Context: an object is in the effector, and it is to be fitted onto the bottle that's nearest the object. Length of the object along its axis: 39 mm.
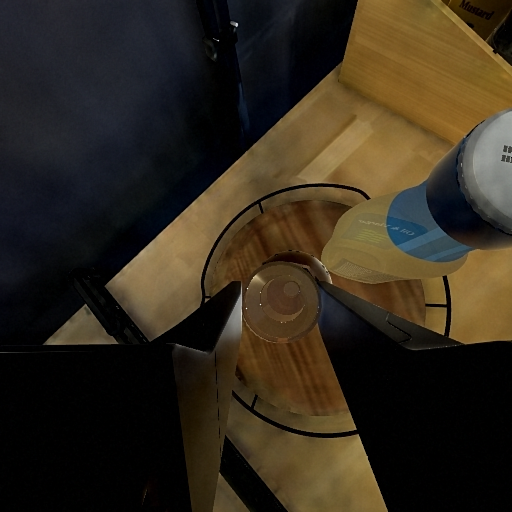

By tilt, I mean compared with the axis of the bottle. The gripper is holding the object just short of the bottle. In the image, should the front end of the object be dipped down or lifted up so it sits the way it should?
up
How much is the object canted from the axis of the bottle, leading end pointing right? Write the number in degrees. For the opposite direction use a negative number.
-8
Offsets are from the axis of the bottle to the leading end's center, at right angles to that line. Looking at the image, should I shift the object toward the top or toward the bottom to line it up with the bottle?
Shift it toward the top of the image.
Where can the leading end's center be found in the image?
(277, 305)
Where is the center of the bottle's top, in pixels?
(294, 286)
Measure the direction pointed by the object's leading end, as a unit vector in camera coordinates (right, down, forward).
[-0.03, 0.30, 0.95]
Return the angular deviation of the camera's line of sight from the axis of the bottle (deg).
3
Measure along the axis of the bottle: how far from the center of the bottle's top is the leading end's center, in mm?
Unclear from nearly end-on: roughly 10 to 25 mm. A look from the side would help.
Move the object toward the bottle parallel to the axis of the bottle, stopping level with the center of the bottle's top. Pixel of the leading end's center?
(278, 304)
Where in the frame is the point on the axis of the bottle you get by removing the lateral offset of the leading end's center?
(296, 284)
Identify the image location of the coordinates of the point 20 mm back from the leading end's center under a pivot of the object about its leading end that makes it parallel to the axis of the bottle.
(275, 306)
